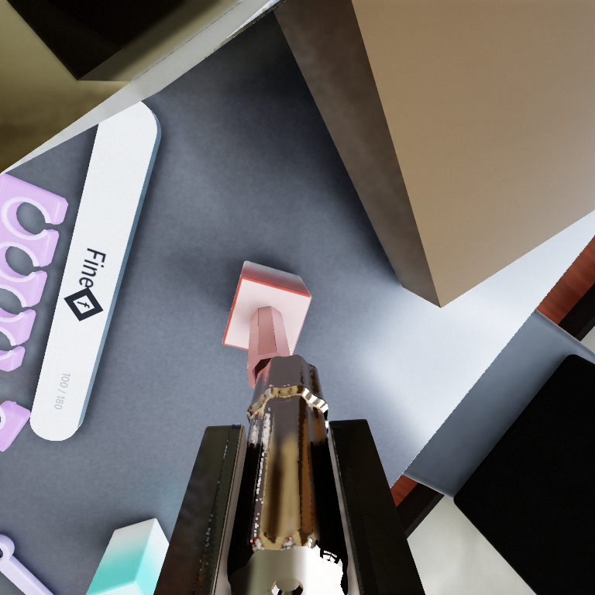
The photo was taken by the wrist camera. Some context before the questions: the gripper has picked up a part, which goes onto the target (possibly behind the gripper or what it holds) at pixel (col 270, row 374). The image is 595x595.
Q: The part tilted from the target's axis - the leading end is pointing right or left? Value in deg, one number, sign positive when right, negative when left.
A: 5.4

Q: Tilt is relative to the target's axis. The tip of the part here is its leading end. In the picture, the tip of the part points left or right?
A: right

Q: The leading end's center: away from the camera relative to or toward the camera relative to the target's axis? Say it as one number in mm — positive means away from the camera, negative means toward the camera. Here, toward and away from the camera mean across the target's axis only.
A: 0.7

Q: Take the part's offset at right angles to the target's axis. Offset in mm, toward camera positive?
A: -0.7 mm

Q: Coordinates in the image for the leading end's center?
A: (288, 382)

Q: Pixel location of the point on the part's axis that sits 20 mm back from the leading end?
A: (288, 434)

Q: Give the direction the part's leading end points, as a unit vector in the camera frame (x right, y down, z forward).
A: [-0.02, -0.29, 0.96]

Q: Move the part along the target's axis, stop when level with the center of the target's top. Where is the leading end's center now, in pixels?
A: (287, 374)
